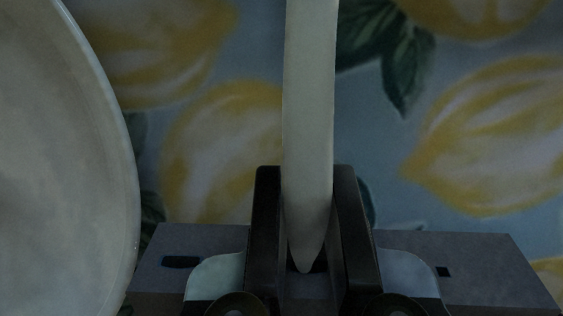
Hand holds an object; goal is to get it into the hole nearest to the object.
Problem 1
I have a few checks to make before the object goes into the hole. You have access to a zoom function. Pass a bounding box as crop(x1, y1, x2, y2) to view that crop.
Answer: crop(250, 180, 380, 310)
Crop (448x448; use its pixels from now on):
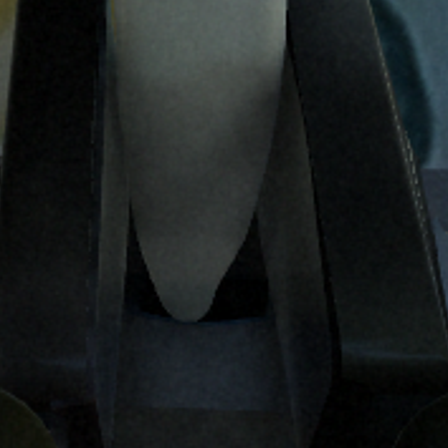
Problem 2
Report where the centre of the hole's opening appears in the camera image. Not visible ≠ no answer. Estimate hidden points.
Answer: (204, 299)
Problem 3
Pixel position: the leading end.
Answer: (185, 308)
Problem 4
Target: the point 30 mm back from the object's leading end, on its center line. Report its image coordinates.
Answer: (198, 42)
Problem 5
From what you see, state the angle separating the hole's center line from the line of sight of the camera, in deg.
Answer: 35.7°
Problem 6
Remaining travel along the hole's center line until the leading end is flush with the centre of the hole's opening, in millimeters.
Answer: 1 mm
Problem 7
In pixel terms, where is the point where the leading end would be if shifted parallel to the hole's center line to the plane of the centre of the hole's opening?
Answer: (185, 313)
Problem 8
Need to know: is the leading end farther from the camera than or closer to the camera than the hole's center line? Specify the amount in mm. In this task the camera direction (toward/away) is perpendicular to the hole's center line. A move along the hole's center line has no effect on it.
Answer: Closer, 2 mm
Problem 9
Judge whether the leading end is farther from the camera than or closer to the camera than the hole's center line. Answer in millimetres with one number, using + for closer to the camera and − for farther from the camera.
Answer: 2
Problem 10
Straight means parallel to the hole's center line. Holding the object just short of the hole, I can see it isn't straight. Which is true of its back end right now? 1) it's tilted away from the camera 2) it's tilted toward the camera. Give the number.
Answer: 1
